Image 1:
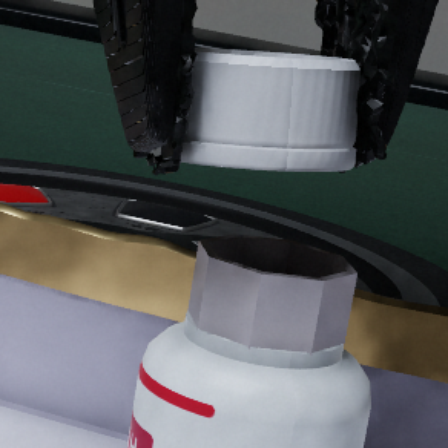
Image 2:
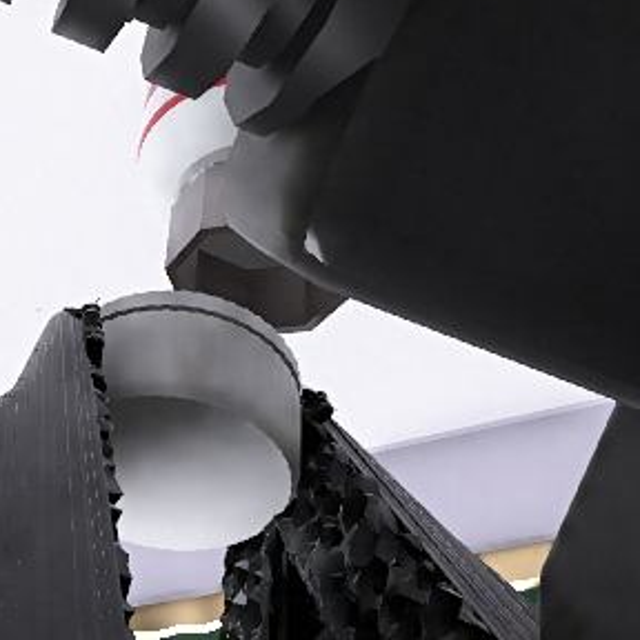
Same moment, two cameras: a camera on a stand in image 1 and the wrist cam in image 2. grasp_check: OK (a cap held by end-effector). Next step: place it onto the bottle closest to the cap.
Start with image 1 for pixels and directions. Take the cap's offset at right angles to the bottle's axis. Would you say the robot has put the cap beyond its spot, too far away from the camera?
No
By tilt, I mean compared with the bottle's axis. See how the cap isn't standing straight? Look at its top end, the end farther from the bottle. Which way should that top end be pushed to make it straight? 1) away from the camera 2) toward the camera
2
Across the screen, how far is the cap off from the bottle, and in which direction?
6.2 mm to the left
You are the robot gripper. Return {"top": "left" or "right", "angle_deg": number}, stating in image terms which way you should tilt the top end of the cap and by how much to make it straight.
{"top": "right", "angle_deg": 5}
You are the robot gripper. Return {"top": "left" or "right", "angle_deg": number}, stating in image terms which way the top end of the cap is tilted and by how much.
{"top": "left", "angle_deg": 5}
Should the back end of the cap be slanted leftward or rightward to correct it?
It should be slanted rightward.
